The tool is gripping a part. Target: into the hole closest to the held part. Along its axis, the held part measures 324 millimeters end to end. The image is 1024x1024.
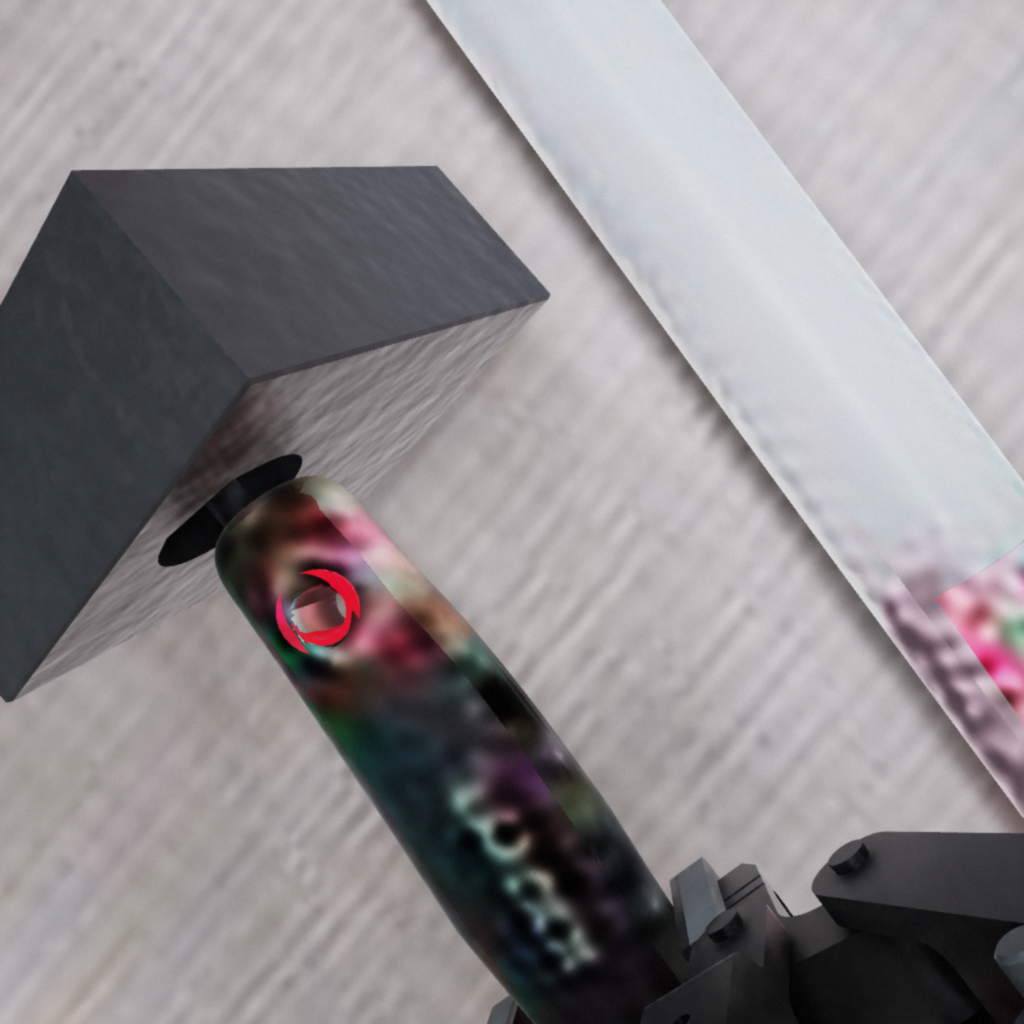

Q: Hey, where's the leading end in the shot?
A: (256, 504)
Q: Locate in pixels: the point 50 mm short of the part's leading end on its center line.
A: (449, 736)
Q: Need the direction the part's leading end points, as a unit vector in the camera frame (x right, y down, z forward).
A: [-0.64, -0.77, 0.02]
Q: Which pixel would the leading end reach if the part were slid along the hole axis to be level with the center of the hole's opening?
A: (249, 496)
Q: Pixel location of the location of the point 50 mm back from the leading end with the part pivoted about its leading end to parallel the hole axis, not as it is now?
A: (451, 736)
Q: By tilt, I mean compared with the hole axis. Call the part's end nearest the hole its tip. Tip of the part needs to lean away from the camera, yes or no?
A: Yes
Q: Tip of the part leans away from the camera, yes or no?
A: No
